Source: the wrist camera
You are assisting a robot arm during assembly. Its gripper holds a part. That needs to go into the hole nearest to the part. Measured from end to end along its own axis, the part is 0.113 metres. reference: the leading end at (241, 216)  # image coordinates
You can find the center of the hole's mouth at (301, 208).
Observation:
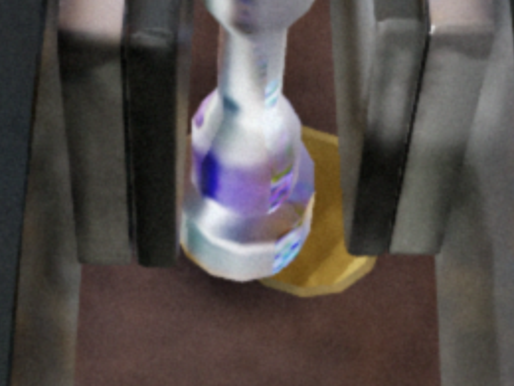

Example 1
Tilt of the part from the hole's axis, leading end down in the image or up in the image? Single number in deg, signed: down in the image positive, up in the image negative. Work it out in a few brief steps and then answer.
Leading end at (241, 216)
20 mm back along its center line: (248, 88)
If it were straight, that would be at (312, 113)
The difference has a component of 21.8 px up in the image
At about 13.77 px/mm, that's 21.8 / 13.77 = 1.6 mm
Its tail end leans asin(1.6 / 20) = 5° that way, so its leading end points down in the image
=> 5
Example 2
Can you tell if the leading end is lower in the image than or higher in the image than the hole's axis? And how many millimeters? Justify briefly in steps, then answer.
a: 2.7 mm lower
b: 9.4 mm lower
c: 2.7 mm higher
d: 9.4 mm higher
Leading end at (241, 216), hole at (301, 208)
Gap along the axis ≈ 4.2 mm
Pushed straight in, it lands at (228, 234)
Its miss has a component of 32.4 px down in the image
Scale that way ≈ 12.08 px/mm
Offset = 32.4 / 12.08 = 2.7 mm
=> a
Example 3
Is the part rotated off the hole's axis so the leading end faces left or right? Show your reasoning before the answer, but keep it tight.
Leading end at (241, 216)
20 mm back along its center line: (248, 88)
If it were straight, that would be at (312, 113)
The difference has a component of 62.5 px left
At about 14.58 px/mm, that's 62.5 / 14.58 = 4.3 mm
Its tail end leans asin(4.3 / 20) = 12° that way, so its leading end points right
=> Right
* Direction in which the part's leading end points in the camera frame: [-0.01, 0.55, 0.83]
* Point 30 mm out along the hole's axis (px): (423, 48)
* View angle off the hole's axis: 26 degrees
